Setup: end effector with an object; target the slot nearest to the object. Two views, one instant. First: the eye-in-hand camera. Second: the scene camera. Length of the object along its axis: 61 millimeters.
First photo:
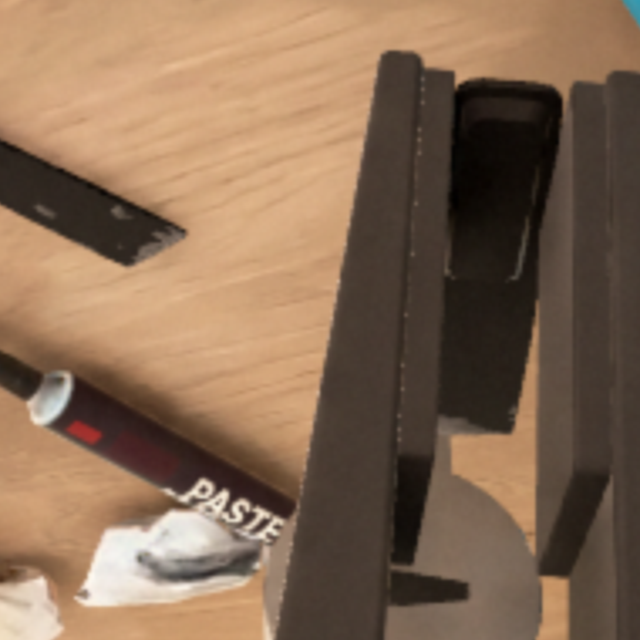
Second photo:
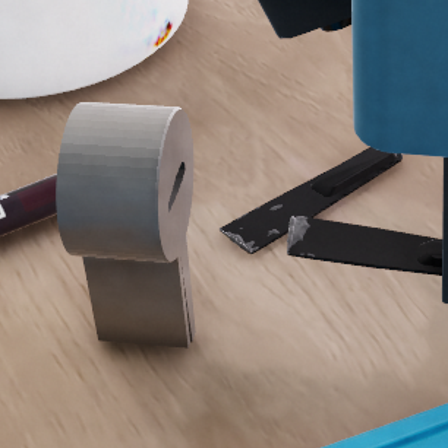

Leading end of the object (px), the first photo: (450, 435)
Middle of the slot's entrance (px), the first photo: (403, 588)
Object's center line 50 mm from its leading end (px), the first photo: (499, 166)
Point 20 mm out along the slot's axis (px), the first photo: (414, 528)
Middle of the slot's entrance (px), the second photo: (176, 185)
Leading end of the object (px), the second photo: (286, 233)
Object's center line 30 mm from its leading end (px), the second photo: (412, 251)
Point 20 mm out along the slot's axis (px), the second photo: (258, 190)
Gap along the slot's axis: 27 mm
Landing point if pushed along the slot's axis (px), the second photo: (177, 226)
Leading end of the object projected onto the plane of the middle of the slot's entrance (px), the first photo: (432, 523)
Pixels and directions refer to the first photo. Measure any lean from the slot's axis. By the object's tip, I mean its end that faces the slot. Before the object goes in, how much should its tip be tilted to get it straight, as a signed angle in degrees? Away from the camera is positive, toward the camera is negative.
+5°
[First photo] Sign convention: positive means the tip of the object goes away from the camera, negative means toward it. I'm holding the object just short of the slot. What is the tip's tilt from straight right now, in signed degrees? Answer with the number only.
-5
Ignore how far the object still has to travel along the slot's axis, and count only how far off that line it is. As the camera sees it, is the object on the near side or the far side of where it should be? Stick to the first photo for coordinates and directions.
the far side
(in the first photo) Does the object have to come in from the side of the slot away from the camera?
Yes
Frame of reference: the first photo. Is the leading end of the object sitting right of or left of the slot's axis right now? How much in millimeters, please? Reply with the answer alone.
Right, 2 mm
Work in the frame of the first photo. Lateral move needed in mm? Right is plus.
-2 mm
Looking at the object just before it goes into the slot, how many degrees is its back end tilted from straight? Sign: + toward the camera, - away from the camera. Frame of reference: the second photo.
-3°
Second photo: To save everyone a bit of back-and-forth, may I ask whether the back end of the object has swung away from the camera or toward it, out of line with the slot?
Away
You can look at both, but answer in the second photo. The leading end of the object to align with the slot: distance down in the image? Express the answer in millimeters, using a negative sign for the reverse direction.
-10
